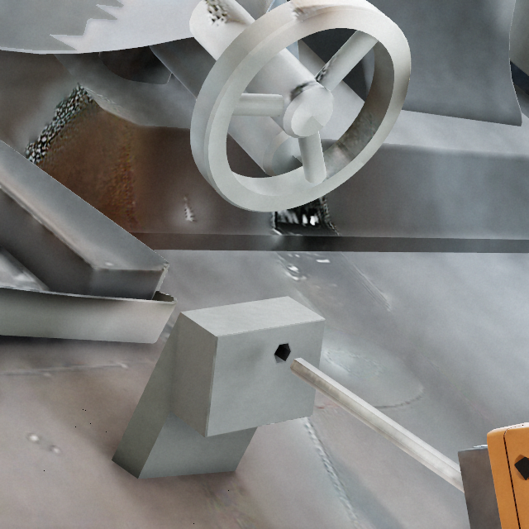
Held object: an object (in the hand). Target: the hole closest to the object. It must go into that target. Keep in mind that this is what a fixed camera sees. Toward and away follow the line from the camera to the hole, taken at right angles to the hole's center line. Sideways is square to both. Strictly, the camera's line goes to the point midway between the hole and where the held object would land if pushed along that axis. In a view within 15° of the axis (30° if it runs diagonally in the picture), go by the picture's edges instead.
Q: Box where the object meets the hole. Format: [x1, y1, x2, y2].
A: [240, 270, 370, 400]
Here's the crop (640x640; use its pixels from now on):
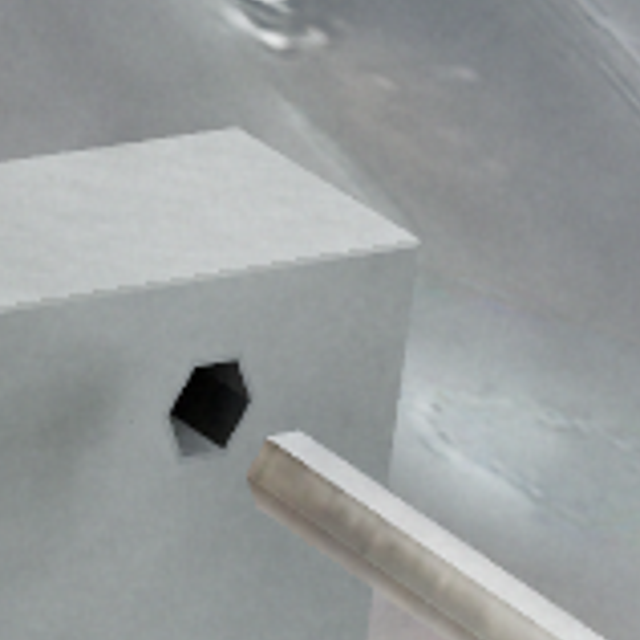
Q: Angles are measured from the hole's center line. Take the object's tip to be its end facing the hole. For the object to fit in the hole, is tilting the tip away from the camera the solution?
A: Yes
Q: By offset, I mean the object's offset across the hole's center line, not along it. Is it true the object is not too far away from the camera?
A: Yes
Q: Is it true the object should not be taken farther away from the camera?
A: No
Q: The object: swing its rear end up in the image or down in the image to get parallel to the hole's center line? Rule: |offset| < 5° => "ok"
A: ok
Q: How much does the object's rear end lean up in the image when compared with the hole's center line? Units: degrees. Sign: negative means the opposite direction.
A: -0.7
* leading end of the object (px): (277, 468)
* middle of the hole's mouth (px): (209, 408)
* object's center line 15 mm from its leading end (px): (410, 560)
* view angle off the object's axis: 45.9°
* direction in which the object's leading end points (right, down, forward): [-0.58, -0.36, 0.73]
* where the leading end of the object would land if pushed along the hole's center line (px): (163, 392)
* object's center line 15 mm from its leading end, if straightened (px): (408, 555)
